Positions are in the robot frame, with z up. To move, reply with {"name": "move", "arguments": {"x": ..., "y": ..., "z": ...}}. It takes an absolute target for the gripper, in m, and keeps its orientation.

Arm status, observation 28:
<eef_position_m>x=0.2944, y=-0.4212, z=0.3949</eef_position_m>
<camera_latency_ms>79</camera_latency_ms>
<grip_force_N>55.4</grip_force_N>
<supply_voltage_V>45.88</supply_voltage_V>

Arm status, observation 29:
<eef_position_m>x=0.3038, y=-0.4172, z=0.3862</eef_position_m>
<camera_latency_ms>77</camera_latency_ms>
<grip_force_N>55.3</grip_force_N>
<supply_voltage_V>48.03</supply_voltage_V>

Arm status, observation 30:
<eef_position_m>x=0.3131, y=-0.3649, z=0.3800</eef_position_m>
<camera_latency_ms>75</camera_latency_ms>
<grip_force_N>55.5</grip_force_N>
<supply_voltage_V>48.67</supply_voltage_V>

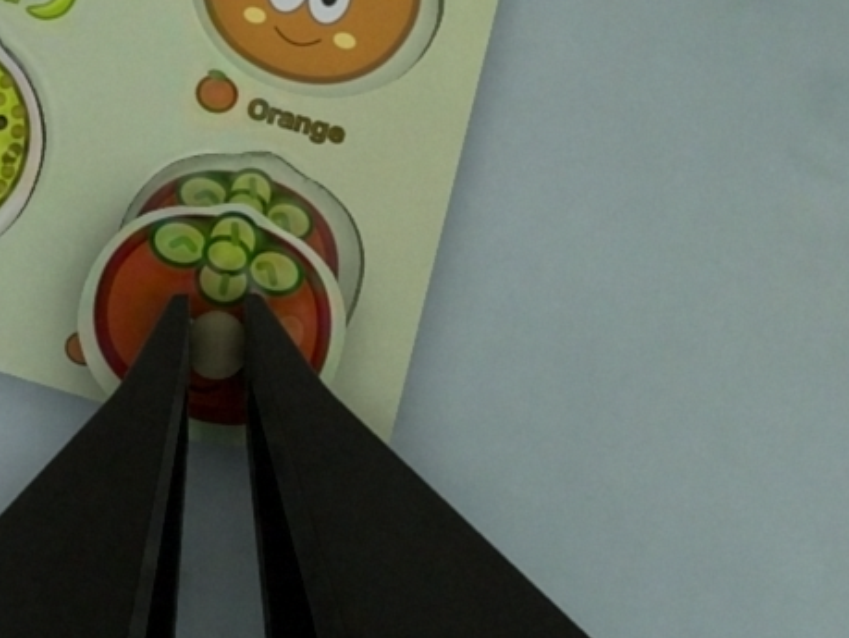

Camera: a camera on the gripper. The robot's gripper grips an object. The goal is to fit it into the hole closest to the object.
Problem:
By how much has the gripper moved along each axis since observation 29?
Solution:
x=0.0093, y=0.0523, z=-0.0062
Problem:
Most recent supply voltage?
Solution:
48.67 V
